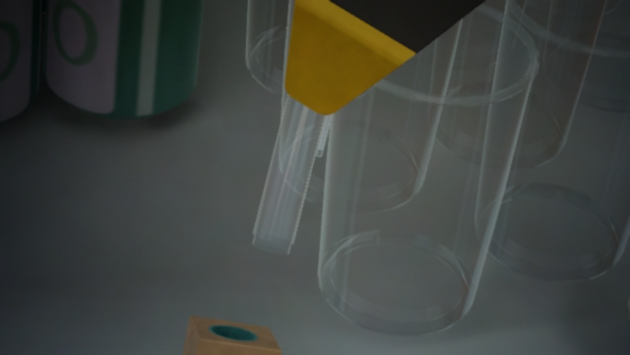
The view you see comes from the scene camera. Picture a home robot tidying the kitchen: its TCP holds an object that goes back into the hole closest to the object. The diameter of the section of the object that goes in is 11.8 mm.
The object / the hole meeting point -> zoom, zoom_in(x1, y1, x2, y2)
zoom_in(100, 15, 440, 355)
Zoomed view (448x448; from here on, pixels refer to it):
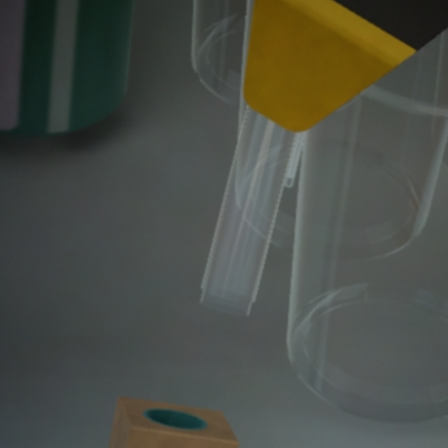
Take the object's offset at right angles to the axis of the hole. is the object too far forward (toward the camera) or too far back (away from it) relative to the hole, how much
too far forward, 2.5 mm
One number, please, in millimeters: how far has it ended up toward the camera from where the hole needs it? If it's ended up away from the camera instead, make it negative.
+2.5 mm
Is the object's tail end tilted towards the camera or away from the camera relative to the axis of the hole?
Away
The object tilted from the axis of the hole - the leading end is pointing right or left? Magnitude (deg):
3° left
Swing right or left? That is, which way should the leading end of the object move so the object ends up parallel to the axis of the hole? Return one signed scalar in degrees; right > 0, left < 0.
3
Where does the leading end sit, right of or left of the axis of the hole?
Right
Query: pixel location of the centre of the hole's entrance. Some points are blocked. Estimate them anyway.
(175, 419)
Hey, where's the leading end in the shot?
(224, 308)
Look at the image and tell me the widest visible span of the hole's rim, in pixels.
58
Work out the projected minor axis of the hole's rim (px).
15
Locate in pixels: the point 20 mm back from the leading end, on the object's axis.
(247, 218)
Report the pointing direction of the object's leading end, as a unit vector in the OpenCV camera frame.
[-0.24, 0.96, 0.12]
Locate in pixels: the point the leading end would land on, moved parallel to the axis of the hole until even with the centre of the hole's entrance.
(200, 427)
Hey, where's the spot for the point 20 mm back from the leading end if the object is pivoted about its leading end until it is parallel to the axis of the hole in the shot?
(242, 218)
